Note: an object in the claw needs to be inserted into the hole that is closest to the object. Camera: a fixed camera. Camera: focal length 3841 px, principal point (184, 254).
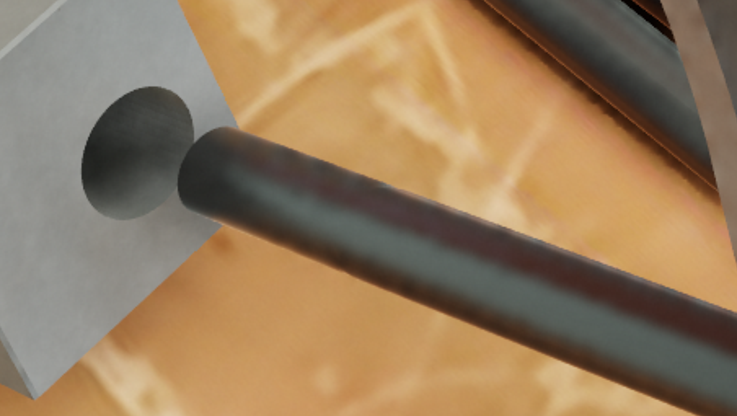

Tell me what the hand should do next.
It's lined up and straight, so slide it straight in.
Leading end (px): (215, 170)
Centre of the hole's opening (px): (138, 153)
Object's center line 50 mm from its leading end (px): (508, 283)
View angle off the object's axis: 42.4°
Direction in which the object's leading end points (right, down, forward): [-0.62, -0.26, 0.74]
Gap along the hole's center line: 12 mm
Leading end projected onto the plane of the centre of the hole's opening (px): (149, 145)
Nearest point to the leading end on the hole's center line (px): (203, 179)
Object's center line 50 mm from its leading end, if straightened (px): (511, 285)
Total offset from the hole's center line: 2 mm
